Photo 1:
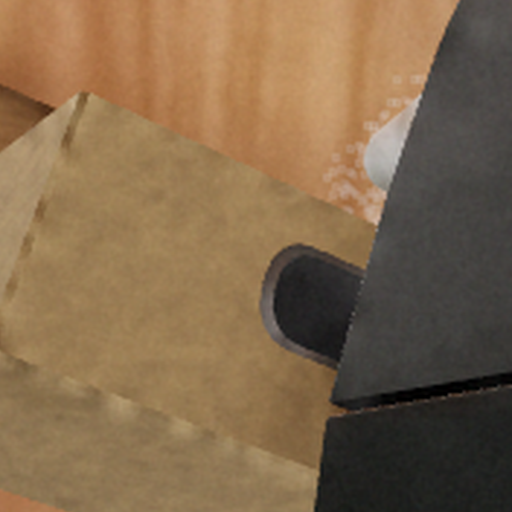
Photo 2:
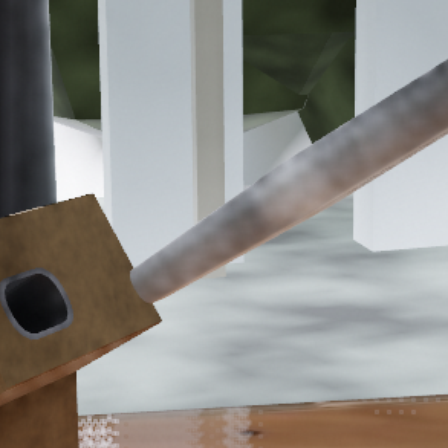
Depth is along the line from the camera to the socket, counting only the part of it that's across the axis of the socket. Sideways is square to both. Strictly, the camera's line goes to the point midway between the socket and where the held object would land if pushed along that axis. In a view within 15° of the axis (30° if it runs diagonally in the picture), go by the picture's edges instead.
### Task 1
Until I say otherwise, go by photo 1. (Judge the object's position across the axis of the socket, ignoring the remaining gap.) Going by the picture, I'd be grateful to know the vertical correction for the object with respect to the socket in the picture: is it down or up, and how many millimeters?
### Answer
Down, 8 mm
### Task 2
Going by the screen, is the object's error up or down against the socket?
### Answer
The error is up on the screen.
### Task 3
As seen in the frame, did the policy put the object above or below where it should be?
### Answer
Above
